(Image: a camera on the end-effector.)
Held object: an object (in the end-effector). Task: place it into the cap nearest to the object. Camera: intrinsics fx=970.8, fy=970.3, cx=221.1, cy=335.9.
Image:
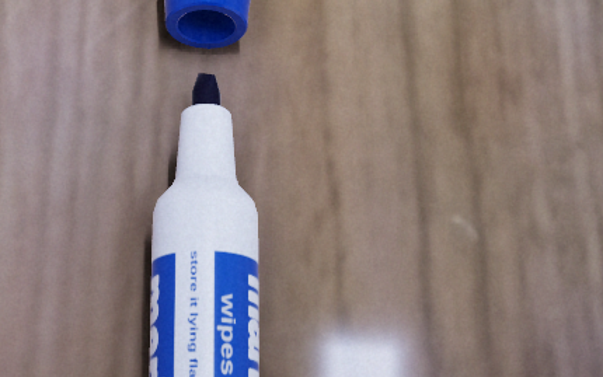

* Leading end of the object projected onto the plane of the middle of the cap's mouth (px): [205, 13]
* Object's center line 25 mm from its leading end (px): [202, 203]
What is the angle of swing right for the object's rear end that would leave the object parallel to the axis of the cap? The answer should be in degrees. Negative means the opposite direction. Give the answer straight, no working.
-1
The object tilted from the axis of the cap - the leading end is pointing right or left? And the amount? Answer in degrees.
1° left
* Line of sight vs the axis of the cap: 58°
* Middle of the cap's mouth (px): [206, 27]
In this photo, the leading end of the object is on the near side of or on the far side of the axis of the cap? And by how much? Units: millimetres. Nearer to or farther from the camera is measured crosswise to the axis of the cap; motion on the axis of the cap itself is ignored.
5 mm to the near side
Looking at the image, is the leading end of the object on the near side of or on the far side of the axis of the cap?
Near side
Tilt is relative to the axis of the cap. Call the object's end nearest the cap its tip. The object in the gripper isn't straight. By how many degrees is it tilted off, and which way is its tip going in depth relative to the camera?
3°, tip toward the camera
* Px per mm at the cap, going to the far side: 3.0
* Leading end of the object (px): [203, 70]
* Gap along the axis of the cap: 11 mm
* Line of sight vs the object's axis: 63°
